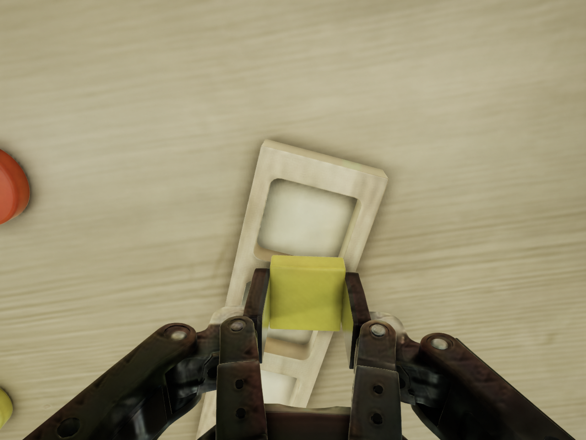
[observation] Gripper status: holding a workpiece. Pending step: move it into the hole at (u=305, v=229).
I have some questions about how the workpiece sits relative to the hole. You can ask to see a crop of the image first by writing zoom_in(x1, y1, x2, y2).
zoom_in(150, 90, 500, 440)
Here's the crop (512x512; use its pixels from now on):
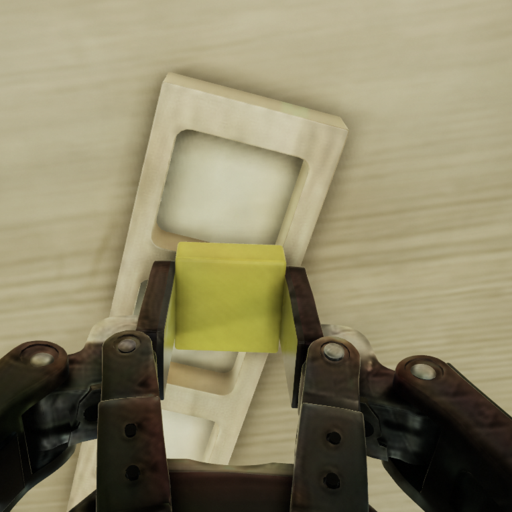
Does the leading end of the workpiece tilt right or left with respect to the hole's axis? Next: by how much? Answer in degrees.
1° left
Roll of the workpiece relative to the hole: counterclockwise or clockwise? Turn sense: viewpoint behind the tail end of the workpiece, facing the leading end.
counterclockwise
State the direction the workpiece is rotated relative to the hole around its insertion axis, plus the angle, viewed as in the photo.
counterclockwise, 13°
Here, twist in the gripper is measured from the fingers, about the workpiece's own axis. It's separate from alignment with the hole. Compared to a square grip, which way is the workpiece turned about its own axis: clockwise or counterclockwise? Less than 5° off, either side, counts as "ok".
ok
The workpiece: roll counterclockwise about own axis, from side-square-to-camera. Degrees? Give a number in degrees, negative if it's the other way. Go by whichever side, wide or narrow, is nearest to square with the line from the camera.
-3
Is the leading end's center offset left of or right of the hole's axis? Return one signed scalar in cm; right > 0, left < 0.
+0.04
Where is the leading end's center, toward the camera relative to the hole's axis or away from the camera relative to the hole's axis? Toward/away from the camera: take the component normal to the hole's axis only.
away
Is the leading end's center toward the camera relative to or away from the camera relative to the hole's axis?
away
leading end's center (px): (228, 287)
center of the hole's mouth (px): (227, 204)
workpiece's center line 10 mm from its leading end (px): (228, 306)
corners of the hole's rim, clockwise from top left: (177, 126), (312, 161), (273, 275), (148, 245)
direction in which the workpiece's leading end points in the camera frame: [0.02, -0.38, 0.92]
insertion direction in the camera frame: [0.03, -0.38, 0.92]
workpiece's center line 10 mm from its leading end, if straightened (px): (228, 306)
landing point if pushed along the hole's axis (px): (228, 282)
